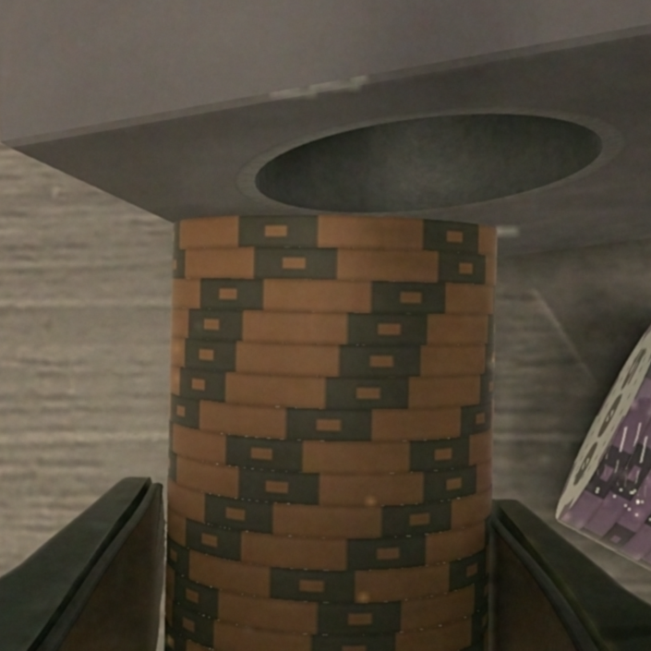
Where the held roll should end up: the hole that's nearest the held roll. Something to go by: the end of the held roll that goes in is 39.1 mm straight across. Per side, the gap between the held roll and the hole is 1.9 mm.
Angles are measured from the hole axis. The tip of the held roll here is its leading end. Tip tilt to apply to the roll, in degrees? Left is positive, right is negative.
+6°

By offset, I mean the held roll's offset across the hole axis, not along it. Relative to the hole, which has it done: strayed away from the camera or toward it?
toward

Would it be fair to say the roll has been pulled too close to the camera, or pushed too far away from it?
pulled

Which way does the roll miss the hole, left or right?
left

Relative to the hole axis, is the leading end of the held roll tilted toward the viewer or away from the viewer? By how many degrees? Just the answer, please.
toward, 8°

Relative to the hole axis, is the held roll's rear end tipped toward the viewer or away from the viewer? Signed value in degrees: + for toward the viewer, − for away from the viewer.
-8
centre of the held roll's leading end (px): (334, 227)
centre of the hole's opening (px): (425, 171)
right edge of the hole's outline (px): (599, 154)
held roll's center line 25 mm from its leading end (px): (329, 432)
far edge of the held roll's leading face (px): (343, 237)
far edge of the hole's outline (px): (422, 210)
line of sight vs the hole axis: 75°
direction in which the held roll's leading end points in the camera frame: [0.02, -1.00, 0.00]
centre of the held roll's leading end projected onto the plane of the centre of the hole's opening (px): (330, 173)
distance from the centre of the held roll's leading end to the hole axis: 12.2 mm
